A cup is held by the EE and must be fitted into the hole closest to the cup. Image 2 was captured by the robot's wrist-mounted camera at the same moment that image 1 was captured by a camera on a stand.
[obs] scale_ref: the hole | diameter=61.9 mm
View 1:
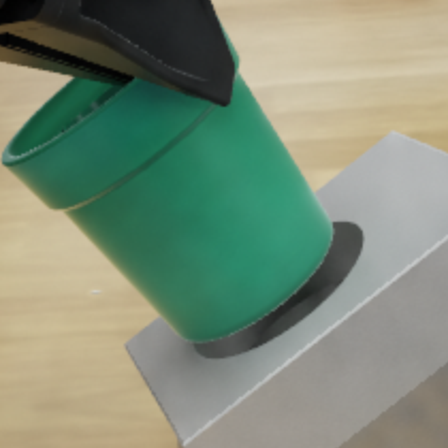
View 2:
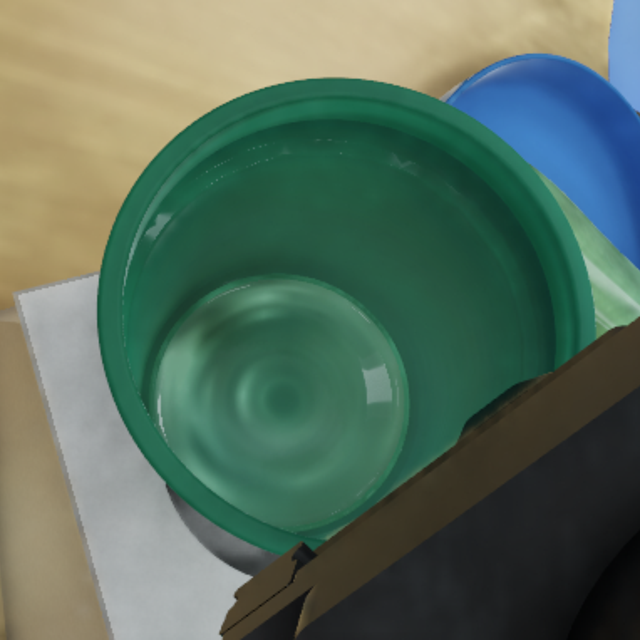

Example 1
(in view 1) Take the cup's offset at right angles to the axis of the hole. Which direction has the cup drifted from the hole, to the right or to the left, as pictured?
It has drifted to the left.
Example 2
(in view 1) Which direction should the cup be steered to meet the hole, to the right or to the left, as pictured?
It should be steered to the right.
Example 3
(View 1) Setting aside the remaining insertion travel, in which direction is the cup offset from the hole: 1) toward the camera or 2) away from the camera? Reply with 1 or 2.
2
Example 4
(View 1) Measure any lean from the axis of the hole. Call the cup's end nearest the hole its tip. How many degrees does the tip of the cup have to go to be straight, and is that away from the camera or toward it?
2°, away from the camera
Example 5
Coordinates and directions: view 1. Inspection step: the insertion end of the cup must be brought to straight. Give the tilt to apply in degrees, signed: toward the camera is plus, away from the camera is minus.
-2°
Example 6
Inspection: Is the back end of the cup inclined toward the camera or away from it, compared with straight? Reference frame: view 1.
The back end is inclined 2° away from the camera.
